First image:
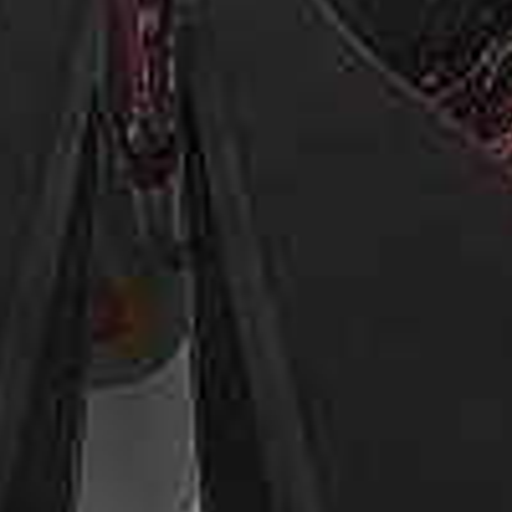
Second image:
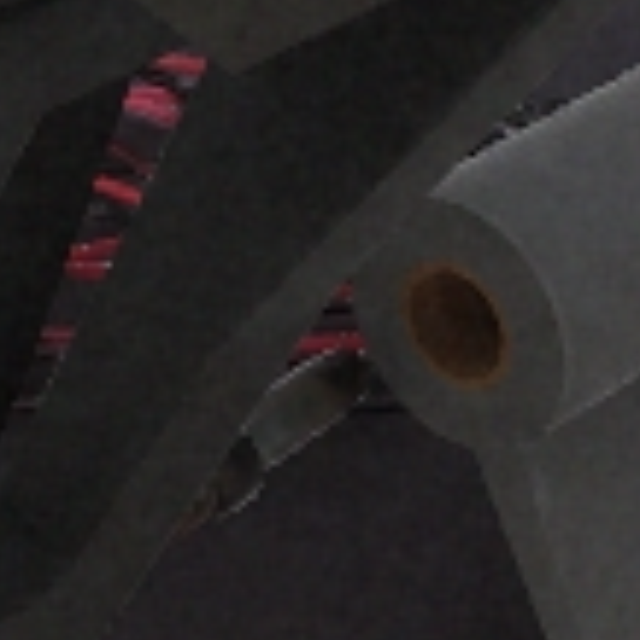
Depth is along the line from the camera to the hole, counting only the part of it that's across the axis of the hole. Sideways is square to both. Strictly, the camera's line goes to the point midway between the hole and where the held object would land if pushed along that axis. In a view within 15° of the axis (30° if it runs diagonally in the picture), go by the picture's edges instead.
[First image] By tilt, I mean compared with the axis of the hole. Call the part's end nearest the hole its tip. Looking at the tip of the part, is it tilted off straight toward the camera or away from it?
Toward
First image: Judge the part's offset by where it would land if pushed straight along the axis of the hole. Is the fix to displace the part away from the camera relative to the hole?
No
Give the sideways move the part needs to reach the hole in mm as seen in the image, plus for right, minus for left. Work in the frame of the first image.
-6.7 mm
